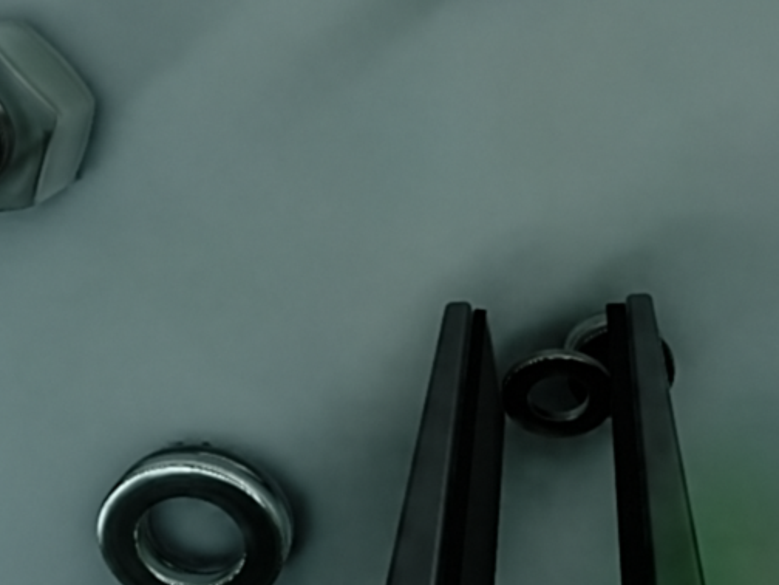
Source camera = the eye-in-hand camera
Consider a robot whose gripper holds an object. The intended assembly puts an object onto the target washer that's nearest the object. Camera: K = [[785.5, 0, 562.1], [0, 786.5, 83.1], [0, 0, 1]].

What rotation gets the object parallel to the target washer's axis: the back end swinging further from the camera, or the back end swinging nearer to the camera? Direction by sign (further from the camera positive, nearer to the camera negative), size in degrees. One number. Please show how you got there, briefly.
Leading end at (558, 390)
10 mm back along its center line: (557, 438)
If it were straight, that would be at (557, 429)
The difference has a component of 10.4 px further from the camera
At about 5.25 px/mm, that's 10.4 / 5.25 = 2.0 mm
Its back end leans asin(2.0 / 10) = 12° that way, so its leading end points nearer to the camera
So: -12

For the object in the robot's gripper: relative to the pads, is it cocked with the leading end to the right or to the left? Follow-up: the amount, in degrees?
Unclear from this view: probably between 12 degrees left and 20 degrees right. A closer look or another angle would help.

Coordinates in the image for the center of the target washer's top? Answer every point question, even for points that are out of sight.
(620, 373)

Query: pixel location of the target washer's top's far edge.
(622, 420)

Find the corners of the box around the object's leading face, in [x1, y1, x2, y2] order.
[502, 348, 614, 429]

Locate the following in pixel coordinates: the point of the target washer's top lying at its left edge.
(565, 375)

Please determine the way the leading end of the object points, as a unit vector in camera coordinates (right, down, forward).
[0.01, -0.44, 0.90]

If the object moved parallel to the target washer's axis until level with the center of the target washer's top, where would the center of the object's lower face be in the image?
(558, 374)
